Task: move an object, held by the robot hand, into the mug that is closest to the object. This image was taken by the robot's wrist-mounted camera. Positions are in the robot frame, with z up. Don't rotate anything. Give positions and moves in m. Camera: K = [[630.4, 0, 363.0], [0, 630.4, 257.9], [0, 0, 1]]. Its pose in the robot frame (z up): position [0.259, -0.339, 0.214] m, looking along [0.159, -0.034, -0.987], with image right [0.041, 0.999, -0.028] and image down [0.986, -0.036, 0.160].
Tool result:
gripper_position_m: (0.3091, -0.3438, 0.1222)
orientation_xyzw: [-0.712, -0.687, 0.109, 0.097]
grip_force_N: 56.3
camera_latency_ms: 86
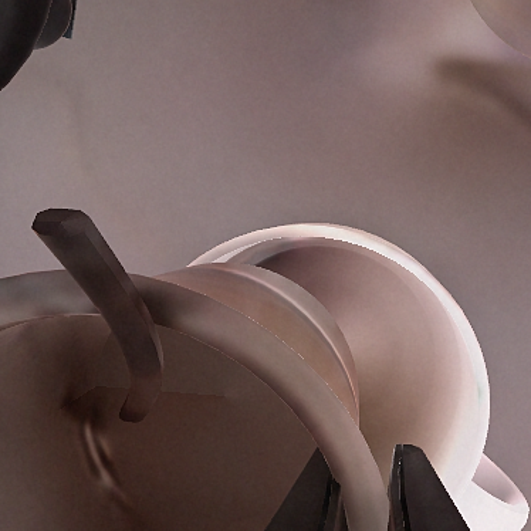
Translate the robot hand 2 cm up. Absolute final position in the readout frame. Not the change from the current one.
(0.3091, -0.3438, 0.1422)
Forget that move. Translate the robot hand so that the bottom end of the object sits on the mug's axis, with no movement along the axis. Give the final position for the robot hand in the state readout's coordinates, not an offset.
(0.3162, -0.3234, 0.1222)
